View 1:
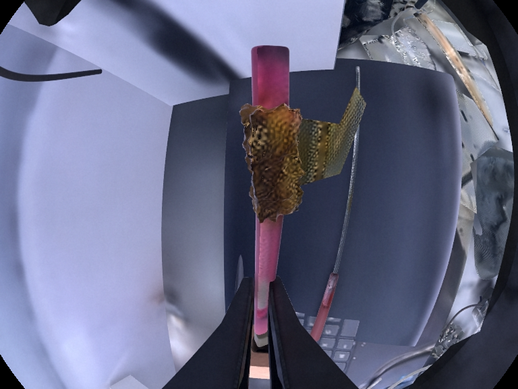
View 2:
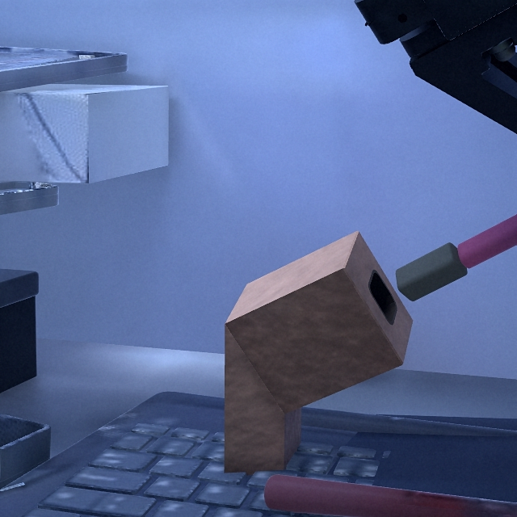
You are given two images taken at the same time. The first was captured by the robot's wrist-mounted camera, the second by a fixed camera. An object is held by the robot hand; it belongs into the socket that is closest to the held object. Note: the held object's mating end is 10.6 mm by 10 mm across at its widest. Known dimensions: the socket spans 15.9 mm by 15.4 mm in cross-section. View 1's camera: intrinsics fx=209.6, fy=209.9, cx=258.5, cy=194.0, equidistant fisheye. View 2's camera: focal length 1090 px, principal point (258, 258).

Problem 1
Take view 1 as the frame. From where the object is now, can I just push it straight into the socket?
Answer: No. Swing the object's rear end 3° left and 5° to the far side, pivoting on its leading end. Turn it 27° clockwise, as seen from its rear end. Then guide it straight in.
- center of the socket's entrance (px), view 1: (262, 344)
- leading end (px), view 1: (261, 340)
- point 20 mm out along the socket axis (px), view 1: (262, 335)
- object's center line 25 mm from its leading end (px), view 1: (262, 330)
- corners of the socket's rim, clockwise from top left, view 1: (254, 335), (273, 336), (271, 352), (252, 351)
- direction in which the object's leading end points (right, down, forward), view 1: [-0.02, 0.84, 0.54]
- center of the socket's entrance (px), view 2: (383, 296)
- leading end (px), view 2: (403, 286)
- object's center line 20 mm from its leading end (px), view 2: (452, 260)
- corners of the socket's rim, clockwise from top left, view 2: (375, 269), (396, 304), (391, 325), (368, 288)
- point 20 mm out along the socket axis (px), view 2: (434, 273)
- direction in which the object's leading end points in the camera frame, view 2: [-0.76, 0.44, 0.47]
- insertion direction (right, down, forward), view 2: [-0.82, 0.40, 0.40]
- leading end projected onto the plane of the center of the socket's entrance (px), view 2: (383, 295)
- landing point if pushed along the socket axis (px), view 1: (262, 344)
